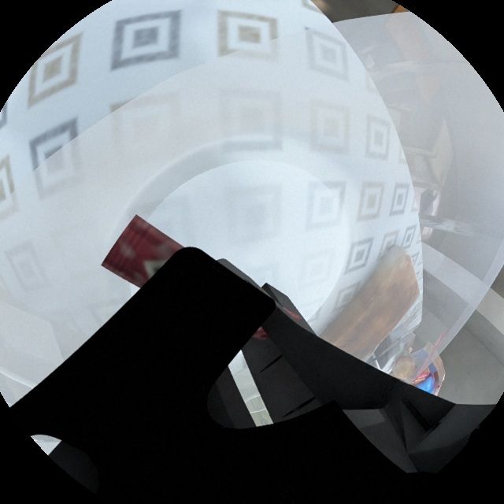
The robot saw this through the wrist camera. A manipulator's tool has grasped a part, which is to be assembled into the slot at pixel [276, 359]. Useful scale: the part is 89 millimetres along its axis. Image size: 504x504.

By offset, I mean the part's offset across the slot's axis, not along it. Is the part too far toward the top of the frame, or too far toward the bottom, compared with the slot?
Too far toward the top
